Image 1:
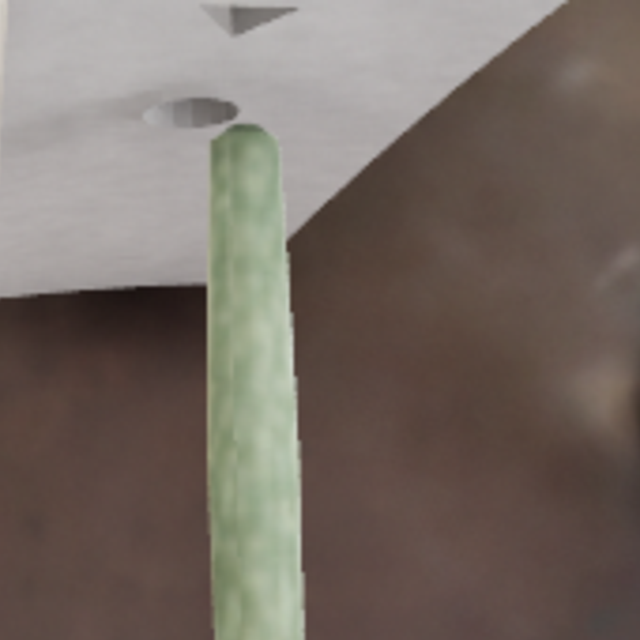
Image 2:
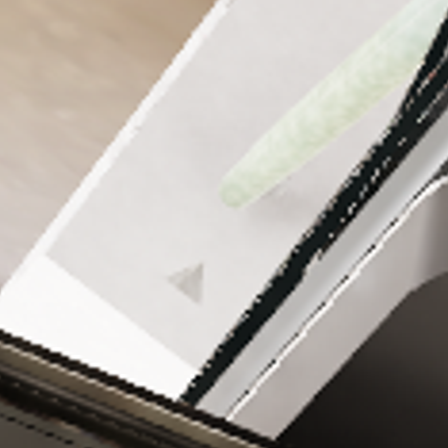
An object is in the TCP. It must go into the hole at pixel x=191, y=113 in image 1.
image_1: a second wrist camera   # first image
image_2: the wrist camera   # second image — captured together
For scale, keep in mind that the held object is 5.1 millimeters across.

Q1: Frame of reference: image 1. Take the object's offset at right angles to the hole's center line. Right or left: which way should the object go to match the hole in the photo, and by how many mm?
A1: Left, 3.0 mm
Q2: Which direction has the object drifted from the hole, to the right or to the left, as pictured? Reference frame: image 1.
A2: It has drifted to the right.
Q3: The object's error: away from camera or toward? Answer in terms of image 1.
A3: Toward the camera.
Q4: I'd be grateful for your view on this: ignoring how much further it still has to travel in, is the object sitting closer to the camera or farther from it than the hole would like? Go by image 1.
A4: closer
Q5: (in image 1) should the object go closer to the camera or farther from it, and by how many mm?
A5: farther from the camera, 5.3 mm
